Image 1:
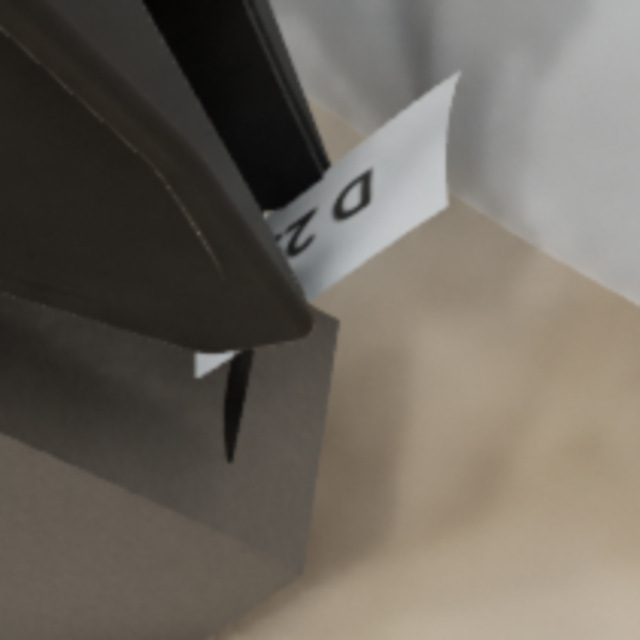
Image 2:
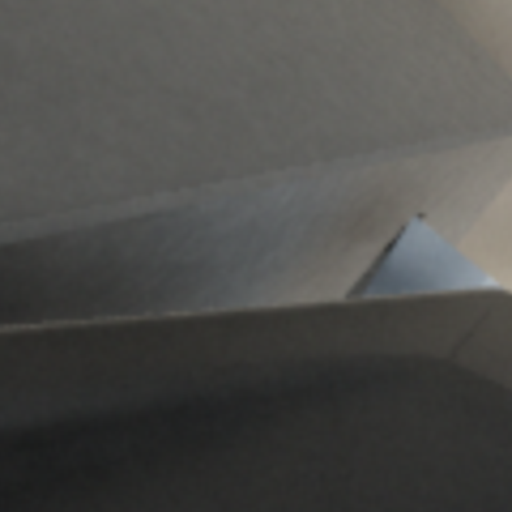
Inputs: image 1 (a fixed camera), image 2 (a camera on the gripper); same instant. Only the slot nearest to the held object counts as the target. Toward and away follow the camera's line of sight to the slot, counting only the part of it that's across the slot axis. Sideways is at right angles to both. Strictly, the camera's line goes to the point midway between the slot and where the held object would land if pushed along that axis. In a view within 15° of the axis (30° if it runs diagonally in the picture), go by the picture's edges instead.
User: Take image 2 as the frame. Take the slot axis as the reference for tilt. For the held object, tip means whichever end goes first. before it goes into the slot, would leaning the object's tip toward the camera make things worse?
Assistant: yes
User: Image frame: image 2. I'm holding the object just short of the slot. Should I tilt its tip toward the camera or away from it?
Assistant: Away from the camera.
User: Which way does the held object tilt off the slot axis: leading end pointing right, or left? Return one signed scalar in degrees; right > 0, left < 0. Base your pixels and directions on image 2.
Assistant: -5
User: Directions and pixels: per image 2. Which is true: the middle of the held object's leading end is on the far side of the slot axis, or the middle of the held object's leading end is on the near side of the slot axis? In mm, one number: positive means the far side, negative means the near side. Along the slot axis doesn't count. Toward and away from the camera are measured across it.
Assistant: -8.3
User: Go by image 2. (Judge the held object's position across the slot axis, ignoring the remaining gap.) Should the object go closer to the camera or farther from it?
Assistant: Farther
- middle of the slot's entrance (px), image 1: [236, 385]
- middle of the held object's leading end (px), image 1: [199, 311]
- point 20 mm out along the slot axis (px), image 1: [343, 295]
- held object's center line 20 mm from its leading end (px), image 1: [323, 222]
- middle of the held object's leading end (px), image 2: [330, 327]
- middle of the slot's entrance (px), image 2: [337, 316]
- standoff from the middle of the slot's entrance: 2.5 mm
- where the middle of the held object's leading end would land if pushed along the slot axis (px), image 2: [302, 295]
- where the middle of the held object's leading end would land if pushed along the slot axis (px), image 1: [187, 323]
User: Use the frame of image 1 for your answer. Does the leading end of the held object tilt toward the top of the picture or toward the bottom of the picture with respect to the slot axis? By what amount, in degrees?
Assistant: 5 deg up
